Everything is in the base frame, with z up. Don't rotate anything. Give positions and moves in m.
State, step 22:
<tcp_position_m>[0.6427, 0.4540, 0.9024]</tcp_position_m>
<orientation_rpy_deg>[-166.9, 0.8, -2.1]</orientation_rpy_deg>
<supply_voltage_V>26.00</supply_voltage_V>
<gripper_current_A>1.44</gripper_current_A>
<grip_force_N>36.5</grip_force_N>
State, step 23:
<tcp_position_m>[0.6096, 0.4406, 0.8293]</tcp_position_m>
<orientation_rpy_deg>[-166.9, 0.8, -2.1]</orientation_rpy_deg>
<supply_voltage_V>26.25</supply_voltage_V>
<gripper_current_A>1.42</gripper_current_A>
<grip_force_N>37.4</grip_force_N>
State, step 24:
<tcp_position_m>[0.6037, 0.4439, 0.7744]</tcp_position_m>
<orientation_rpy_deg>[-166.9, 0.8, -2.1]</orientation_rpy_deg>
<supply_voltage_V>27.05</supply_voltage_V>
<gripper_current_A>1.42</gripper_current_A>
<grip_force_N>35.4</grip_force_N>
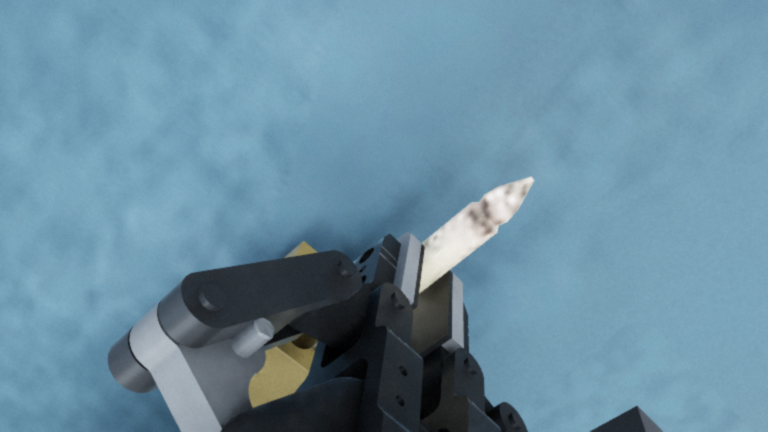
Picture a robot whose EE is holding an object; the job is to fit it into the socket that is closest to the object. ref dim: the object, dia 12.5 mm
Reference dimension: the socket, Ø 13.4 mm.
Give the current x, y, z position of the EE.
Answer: [0.6037, 0.4439, 0.7744]
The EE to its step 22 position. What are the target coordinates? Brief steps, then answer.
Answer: Now at [0.6037, 0.4439, 0.7744]
Move by [0.0390, 0.0101, 0.1280]
x: 0.6037 + 0.0390 = 0.6427
y: 0.4439 + 0.0101 = 0.4540
z: 0.7744 + 0.1280 = 0.9024
=> [0.6427, 0.4540, 0.9024]
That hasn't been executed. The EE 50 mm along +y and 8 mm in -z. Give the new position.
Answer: [0.6037, 0.4939, 0.7664]
